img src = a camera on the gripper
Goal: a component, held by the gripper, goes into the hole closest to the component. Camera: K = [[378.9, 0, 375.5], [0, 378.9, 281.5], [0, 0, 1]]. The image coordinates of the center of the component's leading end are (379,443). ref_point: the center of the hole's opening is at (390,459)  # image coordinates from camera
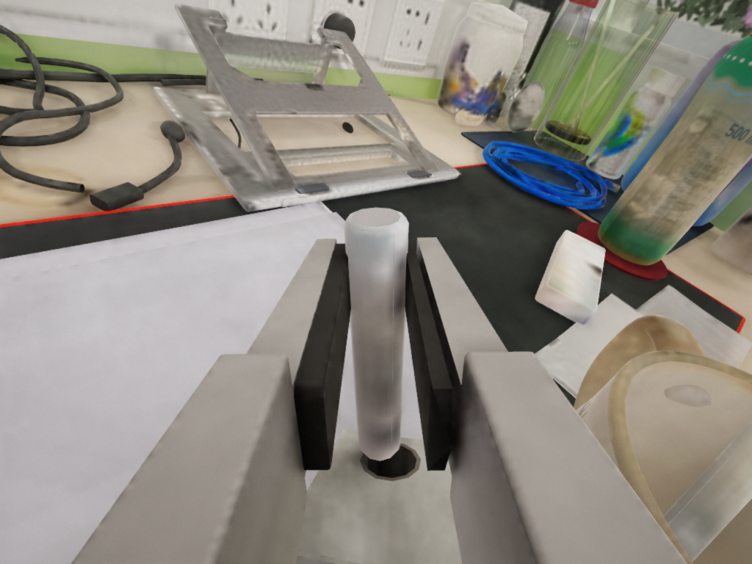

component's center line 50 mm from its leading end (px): (377,295)
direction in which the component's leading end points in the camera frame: [0.01, 0.84, 0.54]
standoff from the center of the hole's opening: 5.0 mm
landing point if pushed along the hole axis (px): (379,459)
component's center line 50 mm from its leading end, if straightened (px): (377,265)

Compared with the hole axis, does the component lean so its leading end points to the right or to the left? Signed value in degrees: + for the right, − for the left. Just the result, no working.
0

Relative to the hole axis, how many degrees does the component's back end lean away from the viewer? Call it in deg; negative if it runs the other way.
-22

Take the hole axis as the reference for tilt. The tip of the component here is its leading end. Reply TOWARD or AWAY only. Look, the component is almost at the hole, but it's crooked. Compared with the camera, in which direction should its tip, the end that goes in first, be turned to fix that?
TOWARD
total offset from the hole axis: 3.0 mm
